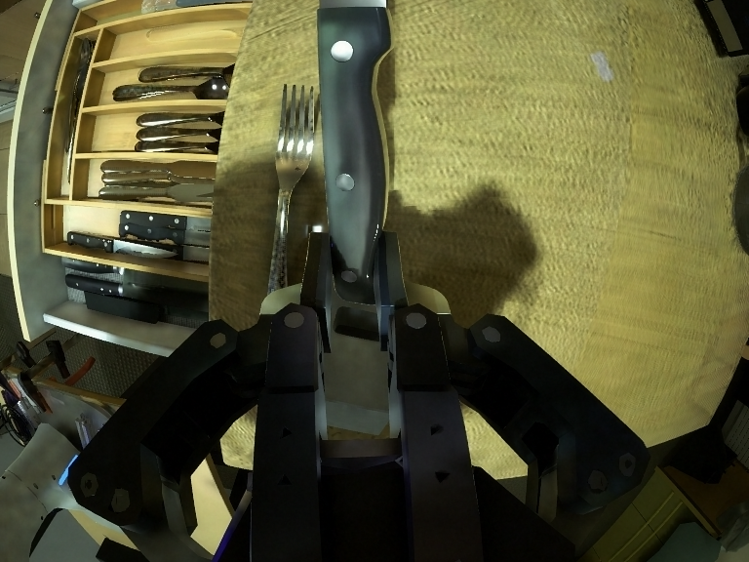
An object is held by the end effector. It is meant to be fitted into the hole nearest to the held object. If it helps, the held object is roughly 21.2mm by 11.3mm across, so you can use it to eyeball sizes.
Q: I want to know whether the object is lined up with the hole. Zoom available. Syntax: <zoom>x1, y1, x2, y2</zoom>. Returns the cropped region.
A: <zoom>200, 80, 530, 410</zoom>
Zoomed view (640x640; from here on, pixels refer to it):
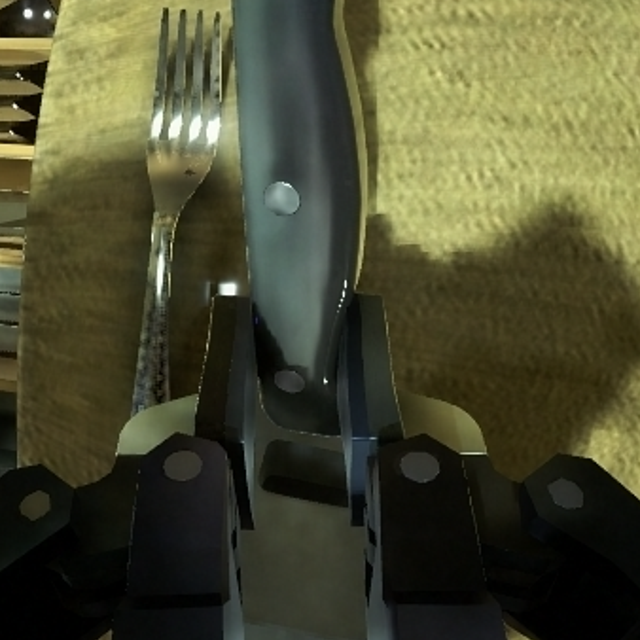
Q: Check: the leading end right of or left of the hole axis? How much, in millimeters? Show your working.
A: Leading end at (314, 420), hole at (314, 473)
Gap along the axis ≈ 17.6 mm
Pushed straight in, it lands at (306, 464)
Its miss has a component of 9.7 px left
Scale that way ≈ 4.2 px/mm
Offset = 9.7 / 4.2 = 2.3 mm
Final answer: 2.3 mm left
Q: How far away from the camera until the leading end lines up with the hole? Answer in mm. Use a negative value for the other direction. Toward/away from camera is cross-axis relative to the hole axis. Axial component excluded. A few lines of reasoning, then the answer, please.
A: Leading end at (314, 420), hole at (314, 473)
Gap along the axis ≈ 17.6 mm
Pushed straight in, it lands at (306, 464)
Its miss has a component of 6.9 px farther from the camera
Scale that way ≈ 3.49 px/mm
Offset = 6.9 / 3.49 = 2.0 mm
Final answer: -2.0
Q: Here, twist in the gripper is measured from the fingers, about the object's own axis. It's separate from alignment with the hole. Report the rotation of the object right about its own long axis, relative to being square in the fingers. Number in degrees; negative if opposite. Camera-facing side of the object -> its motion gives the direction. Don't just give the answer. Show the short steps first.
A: Across its leading end, its midline runs from (282, 415) to (346, 425)
Square in the fingers, that would run from (281, 421) to (347, 419)
So it's rolled about 14° left
Final answer: -14
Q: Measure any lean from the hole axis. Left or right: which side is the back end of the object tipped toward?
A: Left
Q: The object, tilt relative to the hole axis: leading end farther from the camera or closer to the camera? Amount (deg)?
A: 4 degrees closer
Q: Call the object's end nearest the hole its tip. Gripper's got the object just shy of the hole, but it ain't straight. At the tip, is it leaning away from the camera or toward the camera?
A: Toward
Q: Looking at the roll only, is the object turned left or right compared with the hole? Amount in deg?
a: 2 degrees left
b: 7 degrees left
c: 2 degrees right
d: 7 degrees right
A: a
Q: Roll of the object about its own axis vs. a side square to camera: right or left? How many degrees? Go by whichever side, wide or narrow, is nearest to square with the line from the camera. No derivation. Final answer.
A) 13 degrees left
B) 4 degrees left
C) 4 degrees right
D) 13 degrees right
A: A
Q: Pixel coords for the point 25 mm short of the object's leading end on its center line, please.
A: (312, 330)
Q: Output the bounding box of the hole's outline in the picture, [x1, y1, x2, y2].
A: [254, 436, 370, 512]
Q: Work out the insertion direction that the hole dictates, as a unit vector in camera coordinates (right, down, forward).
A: [-0.14, 0.64, 0.75]
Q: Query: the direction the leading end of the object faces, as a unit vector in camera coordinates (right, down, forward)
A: [-0.01, 0.71, 0.70]
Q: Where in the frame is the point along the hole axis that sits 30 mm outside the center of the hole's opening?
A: (331, 392)
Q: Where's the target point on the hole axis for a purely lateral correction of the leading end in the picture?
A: (323, 429)
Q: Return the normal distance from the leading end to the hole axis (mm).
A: 3.0
